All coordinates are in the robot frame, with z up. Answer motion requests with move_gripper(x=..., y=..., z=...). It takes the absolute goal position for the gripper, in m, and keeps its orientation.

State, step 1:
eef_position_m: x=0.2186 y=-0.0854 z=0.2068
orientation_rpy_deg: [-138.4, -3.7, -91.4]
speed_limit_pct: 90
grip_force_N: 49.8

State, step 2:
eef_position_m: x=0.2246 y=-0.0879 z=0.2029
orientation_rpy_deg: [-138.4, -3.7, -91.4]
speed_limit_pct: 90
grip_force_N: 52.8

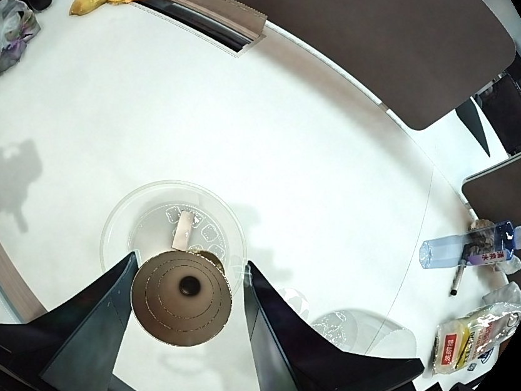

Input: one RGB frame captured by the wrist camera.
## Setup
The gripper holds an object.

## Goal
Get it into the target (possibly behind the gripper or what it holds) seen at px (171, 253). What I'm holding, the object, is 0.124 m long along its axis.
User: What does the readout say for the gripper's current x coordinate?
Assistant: 0.2246 m
